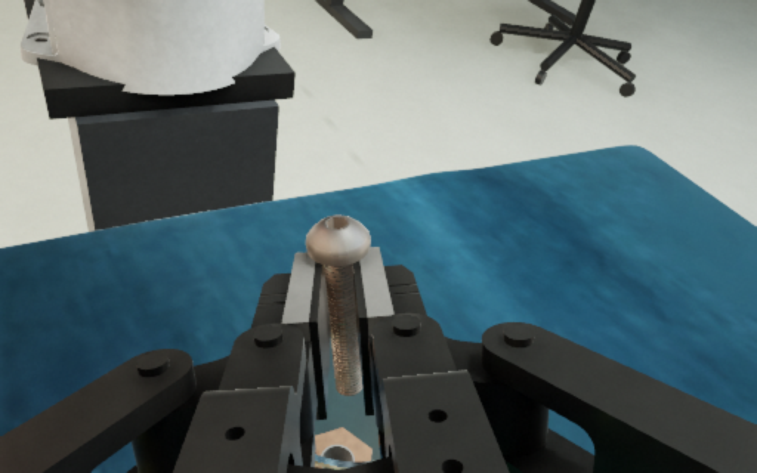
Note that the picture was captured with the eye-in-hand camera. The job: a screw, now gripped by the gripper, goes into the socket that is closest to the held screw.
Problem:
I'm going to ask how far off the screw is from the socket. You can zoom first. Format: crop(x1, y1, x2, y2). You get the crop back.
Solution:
crop(250, 240, 480, 470)
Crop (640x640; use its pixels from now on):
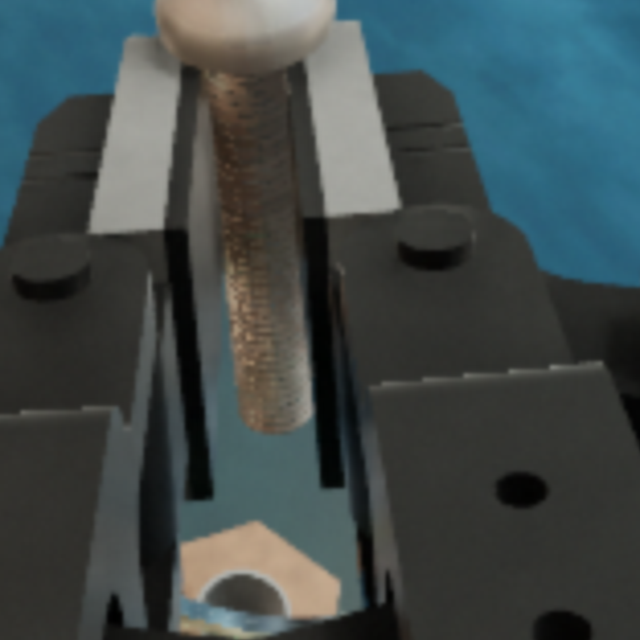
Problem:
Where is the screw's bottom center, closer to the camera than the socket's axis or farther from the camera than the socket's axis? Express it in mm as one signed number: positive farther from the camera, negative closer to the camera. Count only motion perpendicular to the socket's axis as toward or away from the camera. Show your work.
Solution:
Bottom at (277, 410), socket at (243, 612)
Gap along the axis ≈ 29.7 mm
Pushed straight in, it lands at (242, 572)
Its miss has a component of 38.7 px farther from the camera
Scale that way ≈ 8.35 px/mm
Offset = 38.7 / 8.35 = 4.6 mm
Answer: 4.6
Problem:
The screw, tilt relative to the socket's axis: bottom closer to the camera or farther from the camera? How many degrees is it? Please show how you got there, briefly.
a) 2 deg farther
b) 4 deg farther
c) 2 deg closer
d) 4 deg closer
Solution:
If it were straight, the screw would be seen about 37° from end-on
It's seen about 41° from end-on
Its top leans 41 - 37 = 4° farther from the camera, so its bottom points closer to the camera
Answer: d
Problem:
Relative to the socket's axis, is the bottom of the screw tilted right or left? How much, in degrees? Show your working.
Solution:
Bottom at (277, 410)
30 mm back along its center line: (259, 183)
If it were straight, that would be at (322, 205)
The difference has a component of 67.1 px left
At about 11.31 px/mm, that's 67.1 / 11.31 = 5.9 mm
Its top leans asin(5.9 / 30) = 11° that way, so its bottom points right
Answer: right, 11 deg
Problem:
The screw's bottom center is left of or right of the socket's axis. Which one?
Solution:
left
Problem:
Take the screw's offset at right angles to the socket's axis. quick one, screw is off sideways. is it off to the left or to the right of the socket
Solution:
to the left
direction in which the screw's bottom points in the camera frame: [0.03, 0.82, 0.58]
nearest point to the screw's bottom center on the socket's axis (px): (280, 451)
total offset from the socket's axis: 4.8 mm
